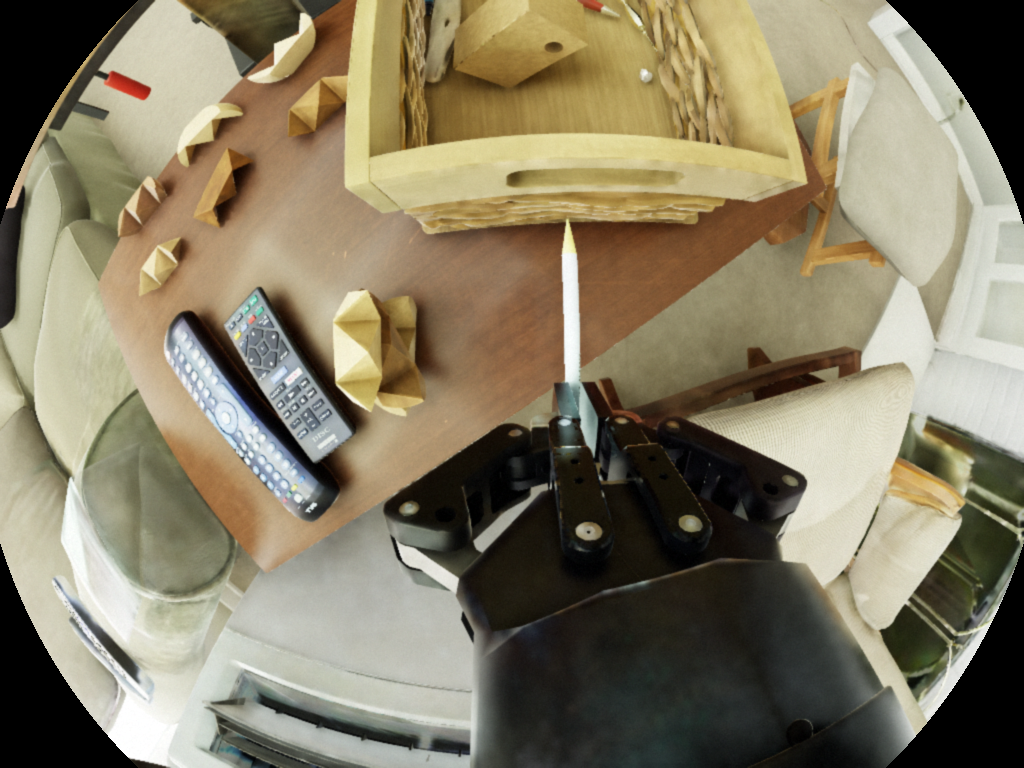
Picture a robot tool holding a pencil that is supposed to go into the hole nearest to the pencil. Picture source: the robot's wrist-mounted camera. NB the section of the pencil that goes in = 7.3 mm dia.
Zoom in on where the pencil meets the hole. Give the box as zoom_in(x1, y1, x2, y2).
zoom_in(380, 0, 720, 340)
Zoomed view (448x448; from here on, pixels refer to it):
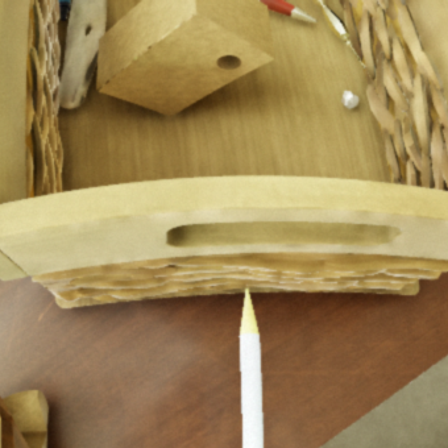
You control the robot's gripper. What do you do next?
Swing the pencil's tail end 7 degrees to the far side, pivoting on its leading end. Move the pencil 1.8 mm left. Then push it straight in.
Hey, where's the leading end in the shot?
[247, 288]
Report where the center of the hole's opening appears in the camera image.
[228, 62]
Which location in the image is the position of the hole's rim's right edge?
[241, 62]
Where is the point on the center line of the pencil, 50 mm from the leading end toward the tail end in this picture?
[252, 418]
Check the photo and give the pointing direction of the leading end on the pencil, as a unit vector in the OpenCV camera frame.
[-0.02, -1.00, -0.09]
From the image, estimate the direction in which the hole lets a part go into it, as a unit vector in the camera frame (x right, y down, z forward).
[-0.02, -0.98, -0.21]
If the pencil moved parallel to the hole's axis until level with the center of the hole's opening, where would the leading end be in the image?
[233, 62]
